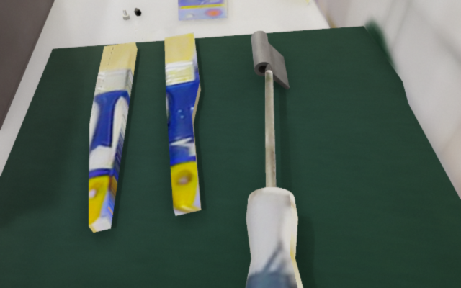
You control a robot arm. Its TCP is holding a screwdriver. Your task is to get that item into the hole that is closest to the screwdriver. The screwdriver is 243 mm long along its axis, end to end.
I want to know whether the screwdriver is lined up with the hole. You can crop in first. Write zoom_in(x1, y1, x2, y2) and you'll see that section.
zoom_in(210, 0, 310, 100)
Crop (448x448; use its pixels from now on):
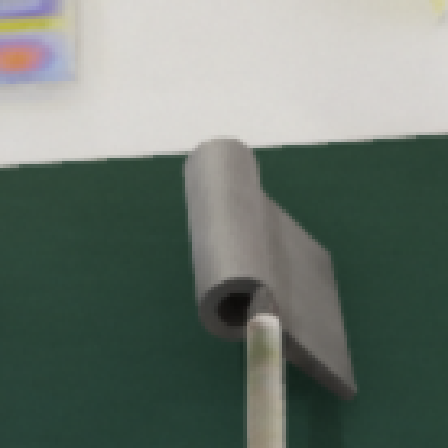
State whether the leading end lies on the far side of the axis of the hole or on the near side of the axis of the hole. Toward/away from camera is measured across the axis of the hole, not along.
near side
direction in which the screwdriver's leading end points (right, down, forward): [0.05, -0.78, 0.63]
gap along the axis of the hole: 2.6 mm
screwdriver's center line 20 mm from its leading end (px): (266, 366)
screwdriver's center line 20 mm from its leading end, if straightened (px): (274, 365)
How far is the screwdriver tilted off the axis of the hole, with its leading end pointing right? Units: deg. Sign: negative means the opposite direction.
4
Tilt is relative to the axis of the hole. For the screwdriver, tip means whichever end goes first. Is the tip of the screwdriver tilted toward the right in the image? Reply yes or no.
yes
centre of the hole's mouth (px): (238, 309)
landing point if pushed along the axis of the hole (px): (261, 281)
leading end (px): (263, 290)
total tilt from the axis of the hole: 4 deg
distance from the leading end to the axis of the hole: 7.2 mm
